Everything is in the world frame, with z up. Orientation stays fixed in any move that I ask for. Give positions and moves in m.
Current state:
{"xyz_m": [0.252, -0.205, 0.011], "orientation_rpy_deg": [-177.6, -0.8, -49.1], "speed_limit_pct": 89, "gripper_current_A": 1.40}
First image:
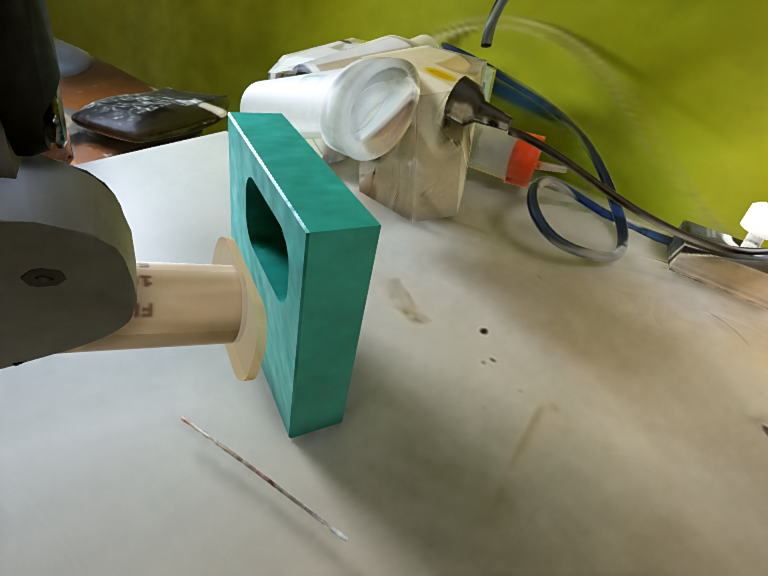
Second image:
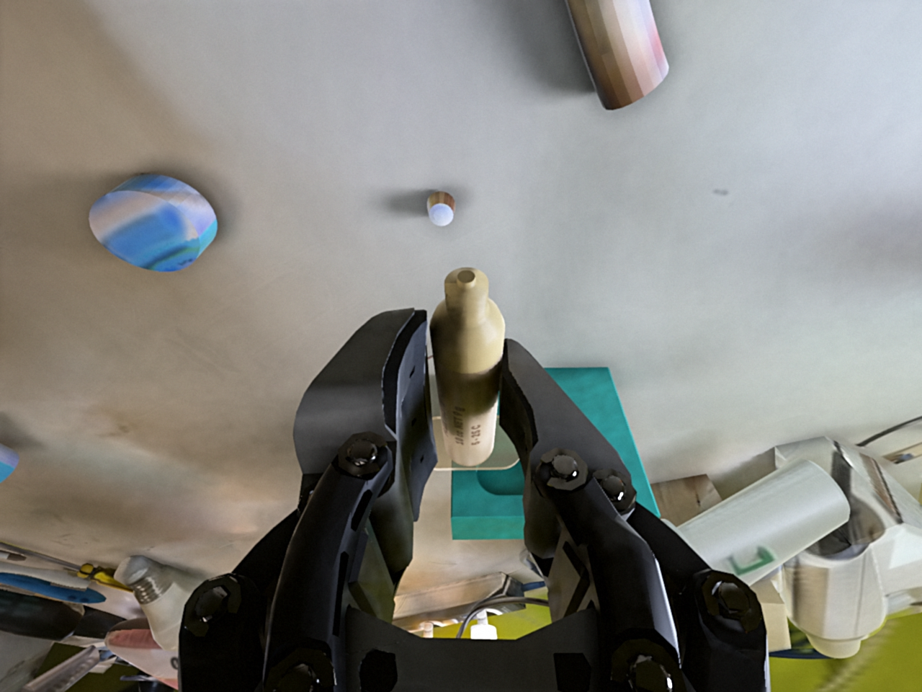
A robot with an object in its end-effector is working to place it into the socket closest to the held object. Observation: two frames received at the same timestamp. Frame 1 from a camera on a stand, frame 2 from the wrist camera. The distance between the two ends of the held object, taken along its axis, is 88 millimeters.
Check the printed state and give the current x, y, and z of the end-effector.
[0.252, -0.205, 0.011]
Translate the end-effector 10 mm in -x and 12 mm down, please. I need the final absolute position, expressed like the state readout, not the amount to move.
[0.242, -0.205, -0.001]
